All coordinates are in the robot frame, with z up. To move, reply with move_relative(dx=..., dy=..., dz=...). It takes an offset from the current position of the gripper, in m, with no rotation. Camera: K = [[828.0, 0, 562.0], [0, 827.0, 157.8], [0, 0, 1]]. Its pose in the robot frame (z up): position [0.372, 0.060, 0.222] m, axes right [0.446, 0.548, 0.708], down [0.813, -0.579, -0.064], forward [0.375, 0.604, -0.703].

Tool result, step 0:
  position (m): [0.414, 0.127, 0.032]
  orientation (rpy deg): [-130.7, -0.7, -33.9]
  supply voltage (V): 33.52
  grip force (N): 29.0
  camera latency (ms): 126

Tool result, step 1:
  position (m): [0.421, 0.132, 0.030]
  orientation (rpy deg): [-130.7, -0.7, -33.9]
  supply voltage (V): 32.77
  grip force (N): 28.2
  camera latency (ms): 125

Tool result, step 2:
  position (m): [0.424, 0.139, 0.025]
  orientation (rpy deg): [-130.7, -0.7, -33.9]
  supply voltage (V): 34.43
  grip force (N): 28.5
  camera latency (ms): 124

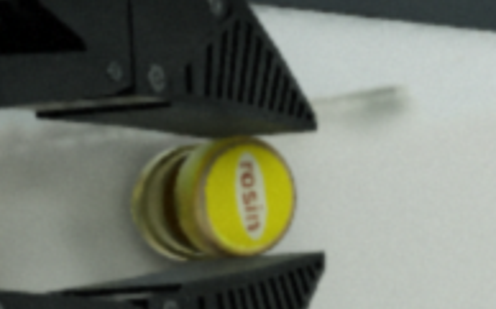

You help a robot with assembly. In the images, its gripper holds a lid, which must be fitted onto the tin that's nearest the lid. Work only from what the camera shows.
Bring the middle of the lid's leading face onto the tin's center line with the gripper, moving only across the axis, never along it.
move_relative(dx=-0.001, dy=-0.002, dz=0.000)

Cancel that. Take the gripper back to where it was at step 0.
move_relative(dx=-0.010, dy=-0.012, dz=0.007)

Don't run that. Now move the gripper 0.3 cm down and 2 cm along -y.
move_relative(dx=0.000, dy=-0.020, dz=-0.003)
